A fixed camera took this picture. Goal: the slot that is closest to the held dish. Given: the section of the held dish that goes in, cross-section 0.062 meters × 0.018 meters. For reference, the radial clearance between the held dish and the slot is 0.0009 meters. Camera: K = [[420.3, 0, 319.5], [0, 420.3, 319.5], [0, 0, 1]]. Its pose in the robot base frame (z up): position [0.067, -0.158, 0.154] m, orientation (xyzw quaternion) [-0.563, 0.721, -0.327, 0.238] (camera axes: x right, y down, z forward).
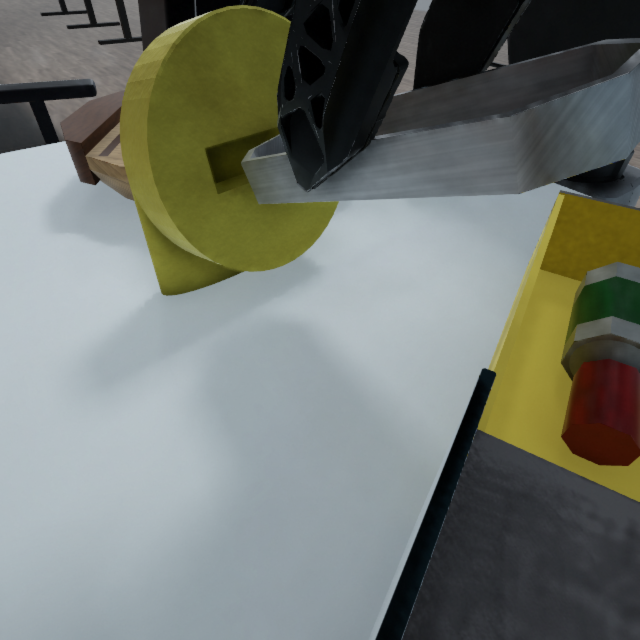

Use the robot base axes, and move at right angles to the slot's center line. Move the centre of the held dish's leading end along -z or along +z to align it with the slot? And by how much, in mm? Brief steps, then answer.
Move toward the bottom of the picture ≈ -1.7 mm, along [-0.34, 0.12, -0.93]
Move to the far side ≈ -1.9 mm, along [0.43, -0.86, -0.27]
z: -1.7 × -0.93 + -1.9 × -0.27 = 2.1 mm
So: 2.1 mm +z
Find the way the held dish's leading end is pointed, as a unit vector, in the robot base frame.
[0.80, 0.48, -0.37]
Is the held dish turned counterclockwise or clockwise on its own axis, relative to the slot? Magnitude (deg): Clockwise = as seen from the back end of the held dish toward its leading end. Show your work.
Across its leading end, its midline runs from (270, 138) to (285, 176)
Matched to the slot, that would run from (272, 137) to (283, 177)
So it's rolled about 8° counterclockwise
So: 8° counterclockwise
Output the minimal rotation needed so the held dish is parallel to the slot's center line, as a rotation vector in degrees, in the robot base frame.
[4, -6, 0]
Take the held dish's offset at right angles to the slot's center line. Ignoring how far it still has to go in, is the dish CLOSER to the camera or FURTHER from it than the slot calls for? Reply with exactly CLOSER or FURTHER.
FURTHER
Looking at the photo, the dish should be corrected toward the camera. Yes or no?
Yes
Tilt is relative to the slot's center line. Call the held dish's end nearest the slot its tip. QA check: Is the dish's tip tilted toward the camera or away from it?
The tip is tilted 2° away from the camera.
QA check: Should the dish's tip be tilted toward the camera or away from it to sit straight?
The tip should be tilted 2° toward the camera.
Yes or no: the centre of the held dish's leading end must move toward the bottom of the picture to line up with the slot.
no
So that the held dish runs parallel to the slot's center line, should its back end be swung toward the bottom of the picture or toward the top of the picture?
down
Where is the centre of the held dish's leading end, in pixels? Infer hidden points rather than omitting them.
(278, 157)
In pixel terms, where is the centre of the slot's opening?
(267, 153)
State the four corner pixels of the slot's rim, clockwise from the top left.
(204, 148), (311, 116), (317, 157), (217, 194)
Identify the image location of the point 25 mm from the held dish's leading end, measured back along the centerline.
(313, 152)
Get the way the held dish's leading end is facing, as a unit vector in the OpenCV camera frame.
[-0.67, -0.18, 0.72]
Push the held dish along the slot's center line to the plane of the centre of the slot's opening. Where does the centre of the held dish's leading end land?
(270, 157)
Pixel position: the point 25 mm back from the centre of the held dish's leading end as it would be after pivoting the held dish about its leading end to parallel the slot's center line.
(314, 160)
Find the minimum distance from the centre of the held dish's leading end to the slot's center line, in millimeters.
2.6
